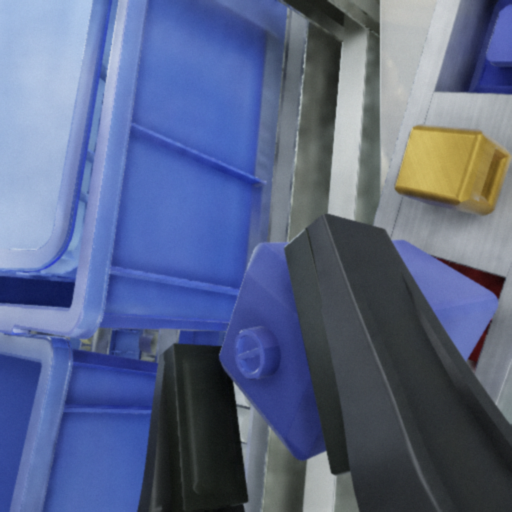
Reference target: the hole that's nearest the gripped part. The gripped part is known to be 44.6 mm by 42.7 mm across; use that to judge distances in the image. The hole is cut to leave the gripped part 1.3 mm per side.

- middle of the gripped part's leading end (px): (418, 317)
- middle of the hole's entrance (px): (423, 318)
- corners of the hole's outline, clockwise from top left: (389, 243), (506, 277), (462, 405), (357, 351)
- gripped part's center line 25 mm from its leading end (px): (376, 327)
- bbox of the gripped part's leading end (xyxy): [354, 235, 503, 405]
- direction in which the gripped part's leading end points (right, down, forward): [0.78, -0.04, 0.63]
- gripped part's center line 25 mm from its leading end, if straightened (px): (383, 320)
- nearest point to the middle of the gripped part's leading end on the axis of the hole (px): (411, 319)
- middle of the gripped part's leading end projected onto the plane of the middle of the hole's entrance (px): (430, 317)
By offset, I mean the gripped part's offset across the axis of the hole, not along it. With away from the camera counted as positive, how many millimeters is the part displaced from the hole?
-2.8 mm
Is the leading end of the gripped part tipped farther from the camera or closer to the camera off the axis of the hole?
closer
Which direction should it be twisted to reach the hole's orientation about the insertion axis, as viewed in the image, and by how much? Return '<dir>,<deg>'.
counterclockwise,13
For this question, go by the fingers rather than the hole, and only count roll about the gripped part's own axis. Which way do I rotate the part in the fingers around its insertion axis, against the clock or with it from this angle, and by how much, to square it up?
With the clock, 32°
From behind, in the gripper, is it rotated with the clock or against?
against
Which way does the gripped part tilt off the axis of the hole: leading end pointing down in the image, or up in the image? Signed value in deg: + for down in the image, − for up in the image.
-4
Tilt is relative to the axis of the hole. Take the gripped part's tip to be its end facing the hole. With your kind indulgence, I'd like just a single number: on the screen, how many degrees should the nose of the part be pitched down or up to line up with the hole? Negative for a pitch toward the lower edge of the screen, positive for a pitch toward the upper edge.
-4°
